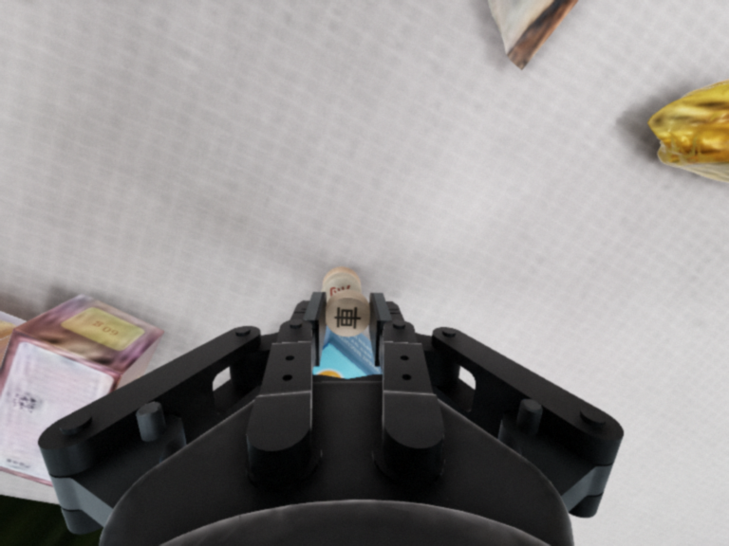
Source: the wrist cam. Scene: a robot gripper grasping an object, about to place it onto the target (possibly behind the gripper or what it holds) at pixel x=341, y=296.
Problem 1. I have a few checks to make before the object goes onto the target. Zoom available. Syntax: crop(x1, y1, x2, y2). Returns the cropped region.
crop(290, 260, 390, 360)
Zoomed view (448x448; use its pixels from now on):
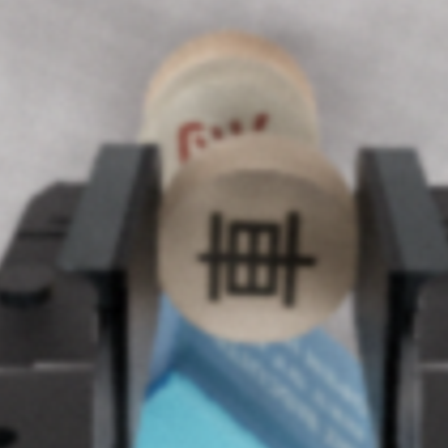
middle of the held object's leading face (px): (258, 217)
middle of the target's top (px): (229, 163)
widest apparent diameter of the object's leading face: 197 px
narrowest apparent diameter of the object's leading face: 173 px
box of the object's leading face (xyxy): [159, 128, 356, 302]
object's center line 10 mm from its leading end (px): (257, 257)
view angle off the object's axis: 28°
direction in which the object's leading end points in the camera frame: [-0.04, -0.35, 0.93]
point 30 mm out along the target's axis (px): (226, 266)
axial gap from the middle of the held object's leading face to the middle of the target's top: 16.6 mm
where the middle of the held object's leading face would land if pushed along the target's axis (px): (257, 165)
